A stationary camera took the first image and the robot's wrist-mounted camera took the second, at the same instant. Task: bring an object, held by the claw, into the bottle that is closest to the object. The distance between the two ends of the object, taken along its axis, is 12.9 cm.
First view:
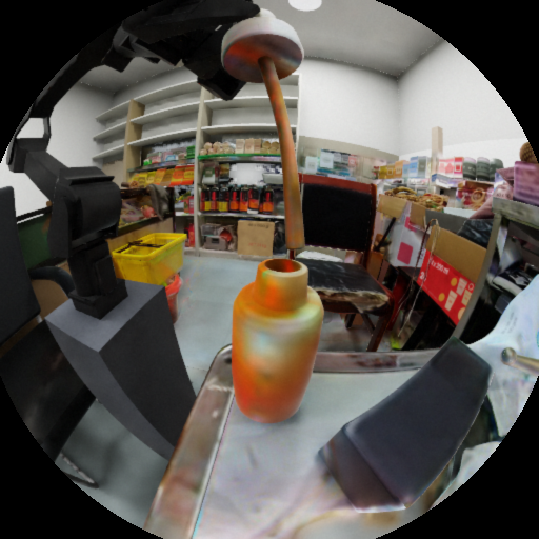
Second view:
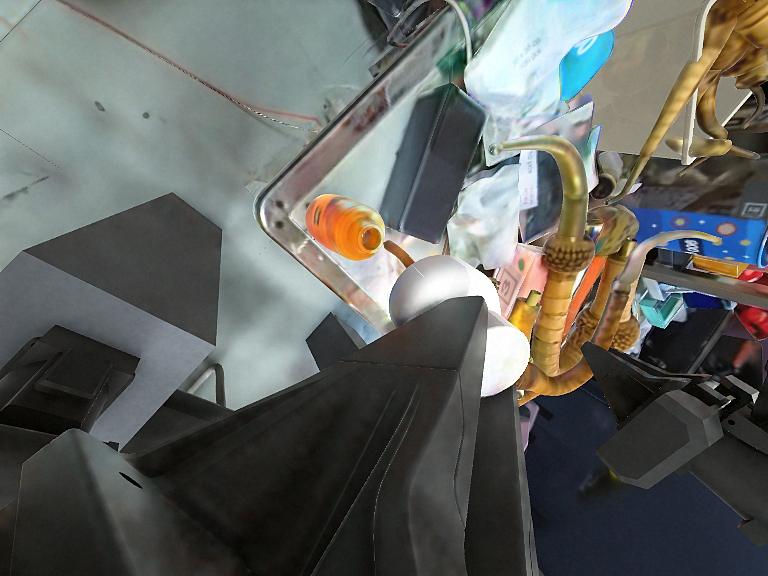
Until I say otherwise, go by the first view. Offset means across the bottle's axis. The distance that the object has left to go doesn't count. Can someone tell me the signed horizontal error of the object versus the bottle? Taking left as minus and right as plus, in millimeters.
+4.3 mm

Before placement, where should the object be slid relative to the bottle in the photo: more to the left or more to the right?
It should be slid more to the left.

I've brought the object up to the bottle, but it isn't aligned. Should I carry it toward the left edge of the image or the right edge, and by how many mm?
The left edge, 4.3 mm

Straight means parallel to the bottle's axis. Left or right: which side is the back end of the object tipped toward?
Left

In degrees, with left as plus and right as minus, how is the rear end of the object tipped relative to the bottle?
+12°

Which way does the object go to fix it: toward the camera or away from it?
Away from the camera, 7.2 mm.

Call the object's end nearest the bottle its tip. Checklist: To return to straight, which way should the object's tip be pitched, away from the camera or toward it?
The tip should be pitched 11° away from the camera.

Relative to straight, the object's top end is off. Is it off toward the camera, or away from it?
away

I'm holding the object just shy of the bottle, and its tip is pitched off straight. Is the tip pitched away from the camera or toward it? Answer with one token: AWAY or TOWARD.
TOWARD
